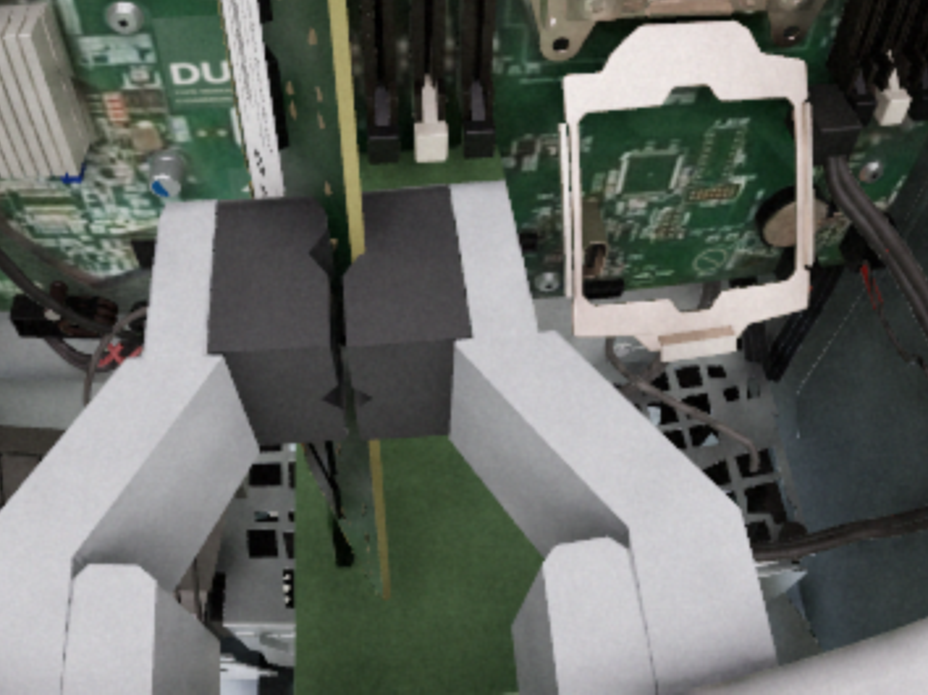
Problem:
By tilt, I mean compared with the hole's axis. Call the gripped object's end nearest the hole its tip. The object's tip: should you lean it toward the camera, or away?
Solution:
away

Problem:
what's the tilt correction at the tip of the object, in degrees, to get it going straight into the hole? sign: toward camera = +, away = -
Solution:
-7°

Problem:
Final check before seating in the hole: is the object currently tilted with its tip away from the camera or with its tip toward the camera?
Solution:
It is tilted with its tip 7° toward the camera.

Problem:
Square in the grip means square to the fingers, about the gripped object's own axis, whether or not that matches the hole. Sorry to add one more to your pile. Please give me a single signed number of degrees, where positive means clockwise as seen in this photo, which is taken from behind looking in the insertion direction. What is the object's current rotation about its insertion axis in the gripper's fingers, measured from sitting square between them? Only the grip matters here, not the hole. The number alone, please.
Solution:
-23

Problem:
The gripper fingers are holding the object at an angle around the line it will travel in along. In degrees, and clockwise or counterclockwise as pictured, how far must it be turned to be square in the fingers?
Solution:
23 degrees, clockwise

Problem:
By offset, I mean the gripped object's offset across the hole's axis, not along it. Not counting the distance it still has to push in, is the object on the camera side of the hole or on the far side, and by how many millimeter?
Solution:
On the camera side, 14.9 mm.
